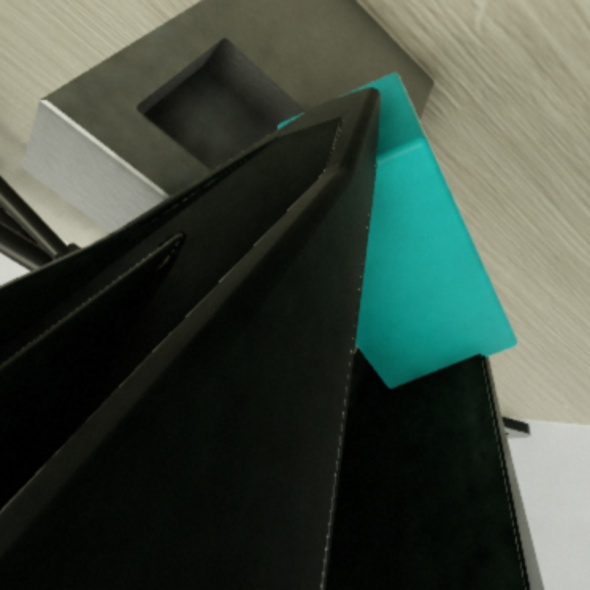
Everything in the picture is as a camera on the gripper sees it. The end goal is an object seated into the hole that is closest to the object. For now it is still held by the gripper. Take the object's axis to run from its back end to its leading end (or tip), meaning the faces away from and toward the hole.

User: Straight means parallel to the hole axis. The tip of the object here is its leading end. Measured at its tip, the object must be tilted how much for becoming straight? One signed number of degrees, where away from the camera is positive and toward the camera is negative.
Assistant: +35°
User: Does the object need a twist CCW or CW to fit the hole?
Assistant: It needs a 3° twist CW.
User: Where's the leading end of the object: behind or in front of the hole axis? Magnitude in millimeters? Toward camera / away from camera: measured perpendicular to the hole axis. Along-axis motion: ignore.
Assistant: In front, 9.7 mm
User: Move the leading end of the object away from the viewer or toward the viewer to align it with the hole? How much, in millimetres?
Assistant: Away, 9.7 mm
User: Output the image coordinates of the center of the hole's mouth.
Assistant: (272, 144)
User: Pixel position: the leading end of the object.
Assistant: (332, 256)
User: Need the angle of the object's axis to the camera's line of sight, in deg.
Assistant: 72°
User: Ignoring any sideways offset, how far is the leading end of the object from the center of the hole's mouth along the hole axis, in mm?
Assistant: 16.1 mm
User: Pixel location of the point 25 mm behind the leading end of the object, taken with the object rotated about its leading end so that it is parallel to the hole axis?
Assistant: (425, 226)
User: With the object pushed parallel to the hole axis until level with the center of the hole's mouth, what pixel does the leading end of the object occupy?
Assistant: (290, 269)
